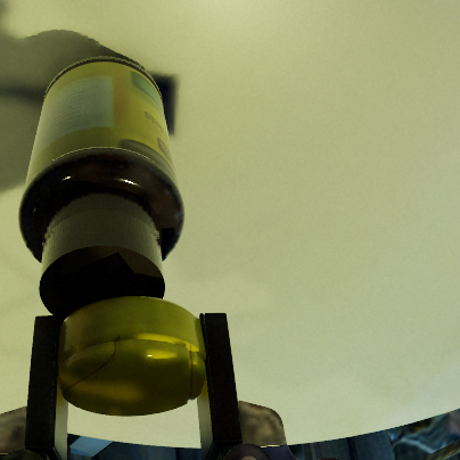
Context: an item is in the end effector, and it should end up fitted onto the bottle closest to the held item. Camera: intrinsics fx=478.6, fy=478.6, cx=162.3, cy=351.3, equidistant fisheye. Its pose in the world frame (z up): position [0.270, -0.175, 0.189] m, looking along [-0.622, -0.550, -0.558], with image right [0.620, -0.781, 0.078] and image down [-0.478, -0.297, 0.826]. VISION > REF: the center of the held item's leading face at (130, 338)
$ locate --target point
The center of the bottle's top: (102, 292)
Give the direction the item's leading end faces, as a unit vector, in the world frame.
[0.08, 0.05, -1.00]
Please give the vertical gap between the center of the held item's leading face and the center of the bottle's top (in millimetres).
5 mm
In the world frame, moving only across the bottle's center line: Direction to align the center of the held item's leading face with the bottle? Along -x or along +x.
+x
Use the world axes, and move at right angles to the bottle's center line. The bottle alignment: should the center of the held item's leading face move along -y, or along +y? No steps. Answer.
+y
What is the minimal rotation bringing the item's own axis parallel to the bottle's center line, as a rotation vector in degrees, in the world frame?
[-3, 5, 0]
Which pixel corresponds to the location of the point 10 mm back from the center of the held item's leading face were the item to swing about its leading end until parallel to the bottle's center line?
(132, 368)
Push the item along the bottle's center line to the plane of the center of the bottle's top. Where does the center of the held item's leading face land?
(130, 324)
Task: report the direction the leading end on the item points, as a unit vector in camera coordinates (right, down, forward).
[-0.07, -0.88, 0.48]
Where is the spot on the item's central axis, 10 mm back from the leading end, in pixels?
(132, 370)
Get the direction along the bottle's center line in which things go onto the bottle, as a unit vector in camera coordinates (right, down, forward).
[-0.08, -0.83, 0.56]
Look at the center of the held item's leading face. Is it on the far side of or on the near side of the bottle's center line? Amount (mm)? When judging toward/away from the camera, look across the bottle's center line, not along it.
Far side, 14 mm
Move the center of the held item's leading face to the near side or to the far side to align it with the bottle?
Near side
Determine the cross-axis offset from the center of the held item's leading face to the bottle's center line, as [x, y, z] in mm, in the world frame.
[7.2, 14.0, 0.0]
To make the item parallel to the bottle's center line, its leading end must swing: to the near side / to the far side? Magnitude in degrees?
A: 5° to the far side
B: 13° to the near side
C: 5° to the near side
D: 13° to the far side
A
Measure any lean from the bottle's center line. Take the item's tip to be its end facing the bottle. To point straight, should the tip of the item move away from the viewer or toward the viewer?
away
